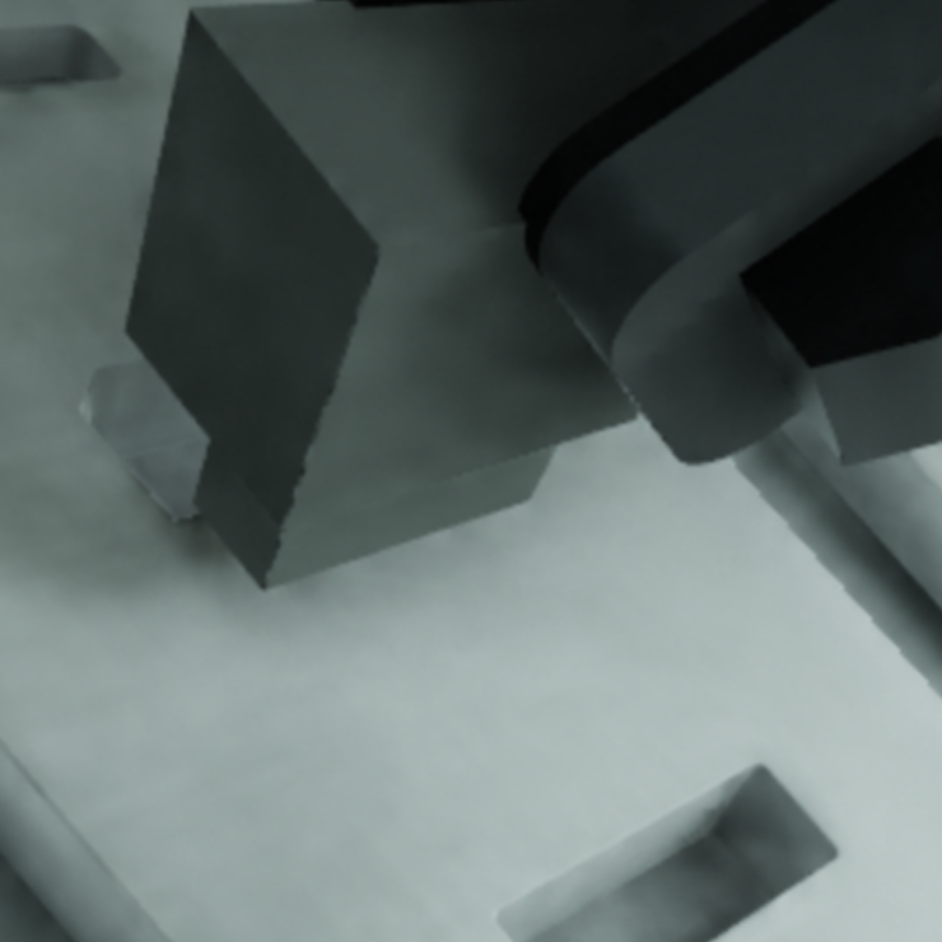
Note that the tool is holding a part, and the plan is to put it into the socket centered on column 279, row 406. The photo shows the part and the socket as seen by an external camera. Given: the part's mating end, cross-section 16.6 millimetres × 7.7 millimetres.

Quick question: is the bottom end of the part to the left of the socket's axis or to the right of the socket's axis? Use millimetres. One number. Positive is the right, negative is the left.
+5
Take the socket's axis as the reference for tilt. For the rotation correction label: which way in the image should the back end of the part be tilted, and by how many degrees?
Left, 2°
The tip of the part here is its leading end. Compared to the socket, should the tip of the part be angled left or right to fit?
Right.
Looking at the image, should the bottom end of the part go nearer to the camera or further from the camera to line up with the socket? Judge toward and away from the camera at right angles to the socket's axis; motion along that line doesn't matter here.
Further
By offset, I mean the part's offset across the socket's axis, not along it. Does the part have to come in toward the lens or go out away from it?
out
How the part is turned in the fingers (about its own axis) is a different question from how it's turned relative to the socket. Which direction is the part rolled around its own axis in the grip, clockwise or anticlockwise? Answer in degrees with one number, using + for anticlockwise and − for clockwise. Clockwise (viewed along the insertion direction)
0
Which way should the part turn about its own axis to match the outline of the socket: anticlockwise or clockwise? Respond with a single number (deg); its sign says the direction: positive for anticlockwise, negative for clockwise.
0
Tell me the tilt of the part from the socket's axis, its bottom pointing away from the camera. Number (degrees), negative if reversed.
+3
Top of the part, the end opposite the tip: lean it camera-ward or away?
Away
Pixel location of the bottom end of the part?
(361, 486)
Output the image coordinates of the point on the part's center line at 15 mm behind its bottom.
(437, 293)
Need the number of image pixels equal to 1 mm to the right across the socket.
19.5
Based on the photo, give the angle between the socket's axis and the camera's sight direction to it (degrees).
45
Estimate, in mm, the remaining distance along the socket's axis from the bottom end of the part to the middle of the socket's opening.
7 mm
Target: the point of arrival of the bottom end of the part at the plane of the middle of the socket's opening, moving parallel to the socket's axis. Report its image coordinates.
(335, 567)
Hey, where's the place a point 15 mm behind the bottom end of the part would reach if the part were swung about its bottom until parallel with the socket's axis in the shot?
(428, 277)
